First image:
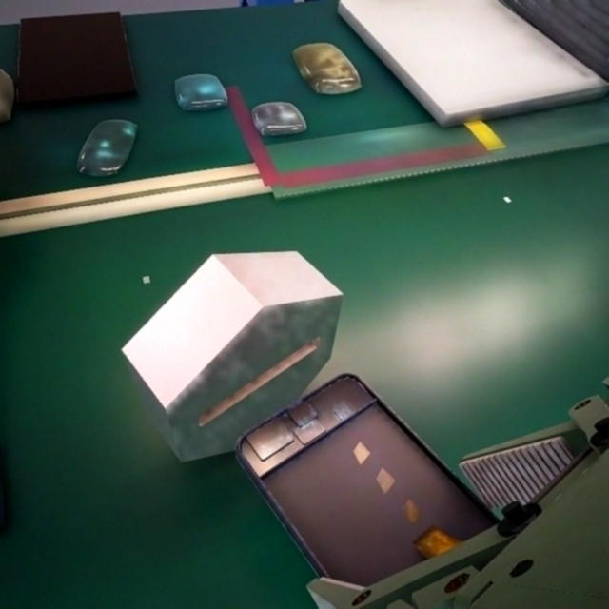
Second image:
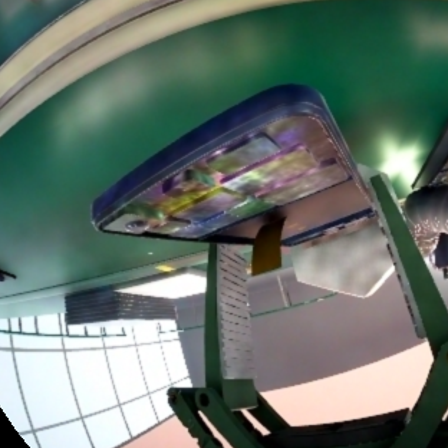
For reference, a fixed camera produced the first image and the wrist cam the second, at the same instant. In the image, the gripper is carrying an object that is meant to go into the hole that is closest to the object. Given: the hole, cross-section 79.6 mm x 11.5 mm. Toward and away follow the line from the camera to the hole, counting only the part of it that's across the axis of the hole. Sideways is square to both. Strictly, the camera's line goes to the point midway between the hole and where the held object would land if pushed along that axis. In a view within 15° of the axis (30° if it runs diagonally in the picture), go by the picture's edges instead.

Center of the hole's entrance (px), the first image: (263, 379)
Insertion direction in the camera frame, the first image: [-0.64, -0.63, 0.44]
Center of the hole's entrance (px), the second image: (341, 228)
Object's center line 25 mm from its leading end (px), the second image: (324, 225)
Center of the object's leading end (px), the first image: (292, 404)
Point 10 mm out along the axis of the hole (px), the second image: (338, 227)
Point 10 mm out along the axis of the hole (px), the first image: (274, 392)
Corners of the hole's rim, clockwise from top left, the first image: (197, 417), (320, 335), (318, 346), (199, 427)
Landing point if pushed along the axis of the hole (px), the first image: (266, 375)
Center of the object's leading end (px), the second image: (332, 228)

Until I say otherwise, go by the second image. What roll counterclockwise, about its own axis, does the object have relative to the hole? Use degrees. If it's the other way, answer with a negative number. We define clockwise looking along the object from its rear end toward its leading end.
0

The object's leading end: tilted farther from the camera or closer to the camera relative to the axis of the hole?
Farther

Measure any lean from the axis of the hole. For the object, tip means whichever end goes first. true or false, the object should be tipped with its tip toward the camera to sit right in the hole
true
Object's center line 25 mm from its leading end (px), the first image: (322, 440)
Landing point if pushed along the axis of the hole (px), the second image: (340, 232)
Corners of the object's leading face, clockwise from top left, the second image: (292, 237), (370, 208), (373, 217), (295, 245)
